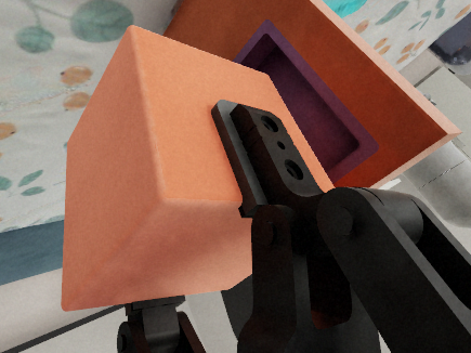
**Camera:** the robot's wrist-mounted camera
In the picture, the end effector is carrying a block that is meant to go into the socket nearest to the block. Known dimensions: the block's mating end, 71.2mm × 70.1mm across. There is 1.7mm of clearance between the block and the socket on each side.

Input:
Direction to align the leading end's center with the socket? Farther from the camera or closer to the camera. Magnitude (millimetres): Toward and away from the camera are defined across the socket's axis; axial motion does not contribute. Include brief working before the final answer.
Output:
Leading end at (250, 177), socket at (258, 130)
Gap along the axis ≈ 17.6 mm
Pushed straight in, it lands at (272, 173)
Its miss has a component of 8.1 px closer to the camera
Scale that way ≈ 1.6 px/mm
Offset = 8.1 / 1.6 = 5.1 mm
So: 5.1 mm farther
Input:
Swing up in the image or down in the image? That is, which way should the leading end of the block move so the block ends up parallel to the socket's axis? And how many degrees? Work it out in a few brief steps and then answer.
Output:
Leading end at (250, 177)
50 mm back along its center line: (153, 166)
If it were straight, that would be at (162, 193)
The difference has a component of 27.7 px up in the image
At about 2.82 px/mm, that's 27.7 / 2.82 = 9.8 mm
Its back end leans asin(9.8 / 50) = 11° that way, so its leading end points down in the image
So: 11° up
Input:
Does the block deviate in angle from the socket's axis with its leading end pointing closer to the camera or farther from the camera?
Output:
Closer
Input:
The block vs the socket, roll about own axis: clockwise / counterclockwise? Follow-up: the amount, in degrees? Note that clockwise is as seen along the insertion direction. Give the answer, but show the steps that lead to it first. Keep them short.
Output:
Across its leading end, its midline runs from (227, 121) to (281, 254)
Matched to the socket, that would run from (227, 120) to (281, 255)
So it's rolled about 0°
So: 0°
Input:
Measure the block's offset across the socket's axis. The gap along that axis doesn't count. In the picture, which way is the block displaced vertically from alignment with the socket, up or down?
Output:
Down
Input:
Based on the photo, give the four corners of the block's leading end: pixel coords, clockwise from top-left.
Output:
(268, 73), (349, 208), (230, 289), (193, 159)
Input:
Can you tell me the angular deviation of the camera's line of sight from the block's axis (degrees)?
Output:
47
